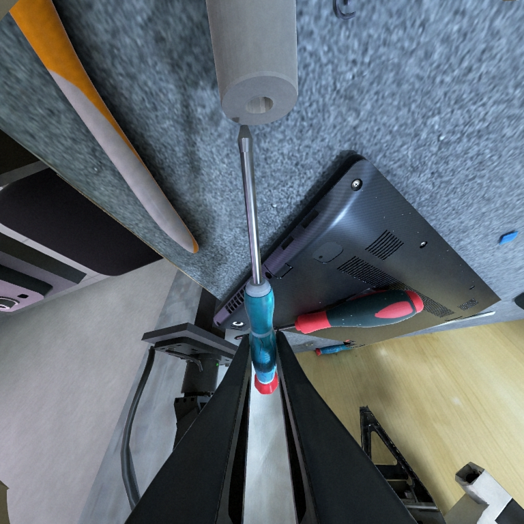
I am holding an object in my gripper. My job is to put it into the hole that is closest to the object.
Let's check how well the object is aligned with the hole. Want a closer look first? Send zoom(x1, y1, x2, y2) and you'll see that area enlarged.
zoom(130, 60, 290, 220)
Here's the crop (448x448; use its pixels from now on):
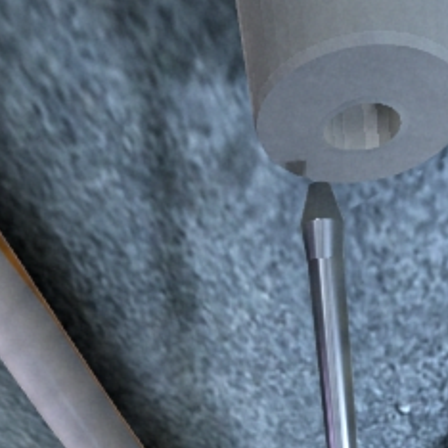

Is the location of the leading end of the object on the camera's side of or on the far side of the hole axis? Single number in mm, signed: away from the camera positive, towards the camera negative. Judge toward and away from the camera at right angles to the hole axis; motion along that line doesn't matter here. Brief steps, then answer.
Leading end at (318, 183), hole at (362, 128)
Gap along the axis ≈ 2.9 mm
Pushed straight in, it lands at (314, 145)
Its miss has a component of 10.7 px away from the camera
Scale that way ≈ 6.71 px/mm
Offset = 10.7 / 6.71 = 1.6 mm
=> 1.6

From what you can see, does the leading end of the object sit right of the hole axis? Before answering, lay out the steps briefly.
Leading end at (318, 183), hole at (362, 128)
Gap along the axis ≈ 2.9 mm
Pushed straight in, it lands at (314, 145)
Its miss has a component of 49.2 px left
Scale that way ≈ 11.02 px/mm
Offset = 49.2 / 11.02 = 4.5 mm
=> no

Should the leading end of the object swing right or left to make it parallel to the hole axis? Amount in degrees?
left, 1°

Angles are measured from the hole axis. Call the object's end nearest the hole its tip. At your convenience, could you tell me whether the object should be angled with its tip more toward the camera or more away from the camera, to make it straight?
Away

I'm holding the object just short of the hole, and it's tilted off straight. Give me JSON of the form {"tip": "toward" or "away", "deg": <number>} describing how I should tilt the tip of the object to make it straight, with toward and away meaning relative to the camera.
{"tip": "away", "deg": 11}
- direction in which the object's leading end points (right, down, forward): [-0.07, -0.87, -0.49]
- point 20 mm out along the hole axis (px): (382, 371)
